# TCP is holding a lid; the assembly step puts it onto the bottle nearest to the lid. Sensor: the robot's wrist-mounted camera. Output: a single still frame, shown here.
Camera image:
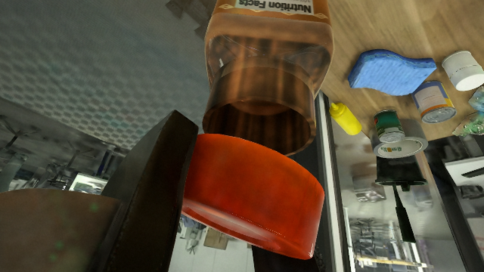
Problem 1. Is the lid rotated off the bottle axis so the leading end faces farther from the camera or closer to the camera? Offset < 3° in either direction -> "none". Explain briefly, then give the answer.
If it were straight, the lid would be seen about 71° from end-on
It's seen about 70° from end-on
Its tail end leans 71 - 70 = 1° closer to the camera, so its leading end points farther from the camera
Answer: none

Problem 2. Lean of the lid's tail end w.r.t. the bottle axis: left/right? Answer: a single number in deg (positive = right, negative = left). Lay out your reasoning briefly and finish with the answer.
Leading end at (247, 177)
10 mm back along its center line: (235, 209)
If it were straight, that would be at (243, 211)
The difference has a component of 8.2 px left
At about 3.57 px/mm, that's 8.2 / 3.57 = 2.3 mm
Its tail end leans asin(2.3 / 10) = 13° that way, so its leading end points right
Answer: -13

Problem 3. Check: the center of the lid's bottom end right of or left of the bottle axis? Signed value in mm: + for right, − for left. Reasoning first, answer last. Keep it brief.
Leading end at (247, 177), bottle at (256, 134)
Gap along the axis ≈ 14.6 mm
Pushed straight on, it lands at (251, 136)
Its miss has a component of 5.0 px left
Scale that way ≈ 2.97 px/mm
Offset = 5.0 / 2.97 = 1.7 mm
Answer: -1.7
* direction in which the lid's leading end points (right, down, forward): [0.34, -0.80, 0.50]
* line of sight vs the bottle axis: 58°
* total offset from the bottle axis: 2.5 mm
